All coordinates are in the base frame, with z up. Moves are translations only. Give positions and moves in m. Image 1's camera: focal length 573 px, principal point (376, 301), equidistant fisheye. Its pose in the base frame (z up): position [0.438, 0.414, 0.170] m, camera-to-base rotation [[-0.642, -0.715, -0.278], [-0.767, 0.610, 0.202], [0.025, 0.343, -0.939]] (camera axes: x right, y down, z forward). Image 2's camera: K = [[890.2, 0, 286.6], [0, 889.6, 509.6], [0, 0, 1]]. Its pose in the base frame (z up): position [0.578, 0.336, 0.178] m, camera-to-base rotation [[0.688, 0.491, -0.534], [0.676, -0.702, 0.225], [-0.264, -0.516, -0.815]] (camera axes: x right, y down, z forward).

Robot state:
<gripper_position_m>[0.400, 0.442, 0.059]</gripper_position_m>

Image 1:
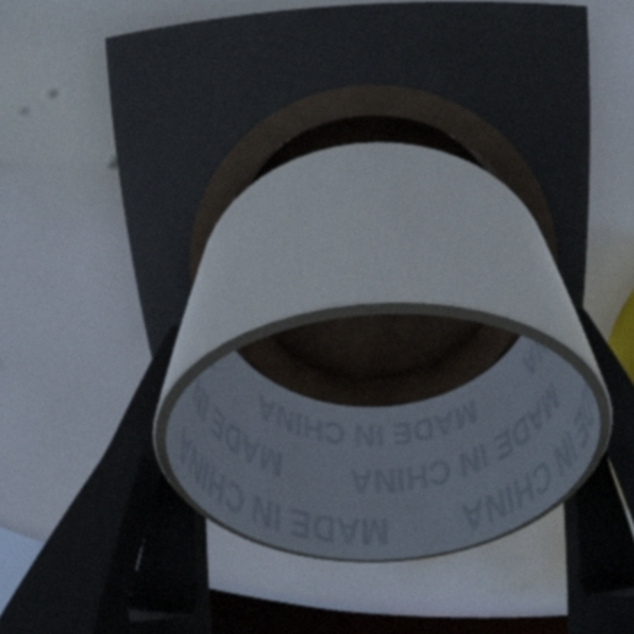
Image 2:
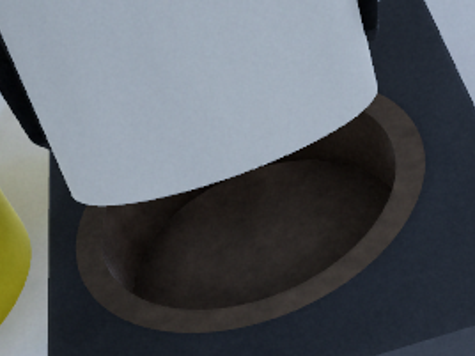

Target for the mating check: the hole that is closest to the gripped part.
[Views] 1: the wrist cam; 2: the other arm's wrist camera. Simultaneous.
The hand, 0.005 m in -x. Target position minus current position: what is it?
[-0.005, 0.000, 0.000]

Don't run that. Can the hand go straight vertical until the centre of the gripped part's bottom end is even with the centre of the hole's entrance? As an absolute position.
[0.400, 0.442, 0.042]
